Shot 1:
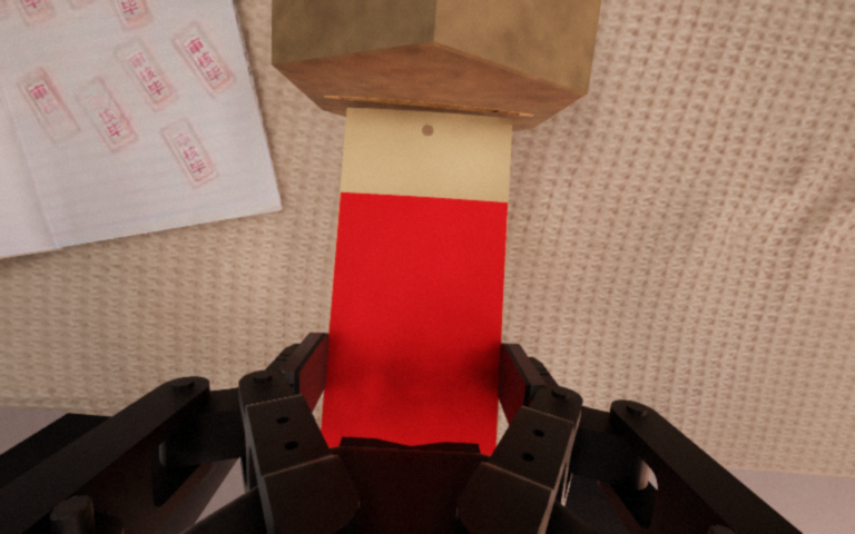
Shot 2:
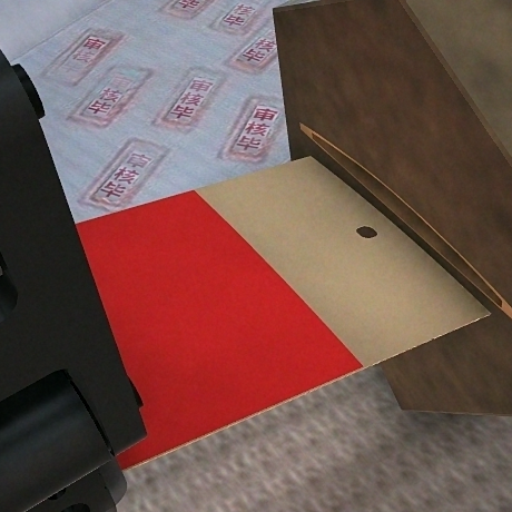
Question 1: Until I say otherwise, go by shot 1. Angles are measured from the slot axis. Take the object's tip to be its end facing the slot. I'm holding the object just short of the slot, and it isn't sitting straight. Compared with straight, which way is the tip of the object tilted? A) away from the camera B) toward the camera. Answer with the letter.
A
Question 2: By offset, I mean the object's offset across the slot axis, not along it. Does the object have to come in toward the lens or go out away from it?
in
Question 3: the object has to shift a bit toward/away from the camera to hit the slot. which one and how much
toward, 5.5 mm
